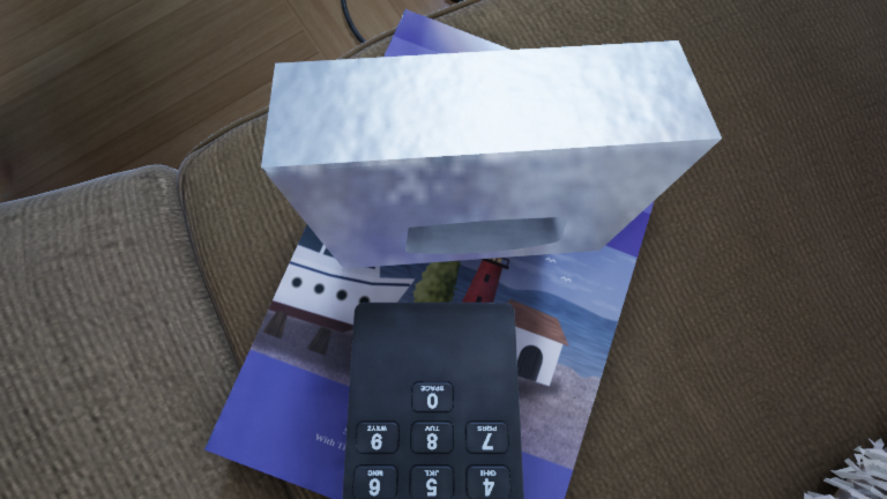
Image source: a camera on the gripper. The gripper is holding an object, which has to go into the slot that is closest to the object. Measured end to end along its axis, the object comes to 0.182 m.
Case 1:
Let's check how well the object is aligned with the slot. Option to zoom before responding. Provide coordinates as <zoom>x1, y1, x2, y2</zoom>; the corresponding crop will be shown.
<zoom>130, 9, 620, 499</zoom>
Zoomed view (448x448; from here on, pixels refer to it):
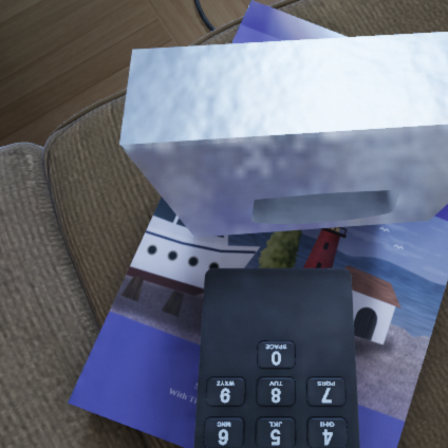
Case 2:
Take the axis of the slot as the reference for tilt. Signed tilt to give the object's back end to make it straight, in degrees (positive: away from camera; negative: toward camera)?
-6°
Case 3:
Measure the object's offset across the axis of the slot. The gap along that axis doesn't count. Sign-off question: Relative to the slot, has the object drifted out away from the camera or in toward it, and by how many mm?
Out away from the camera, 5.1 mm
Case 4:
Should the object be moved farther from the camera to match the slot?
No
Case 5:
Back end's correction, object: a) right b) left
a
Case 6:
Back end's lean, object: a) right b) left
b
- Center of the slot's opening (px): (324, 209)
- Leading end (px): (278, 269)
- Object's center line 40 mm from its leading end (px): (278, 406)
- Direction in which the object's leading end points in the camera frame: [0.00, -0.96, 0.27]
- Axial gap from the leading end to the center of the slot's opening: 17.5 mm
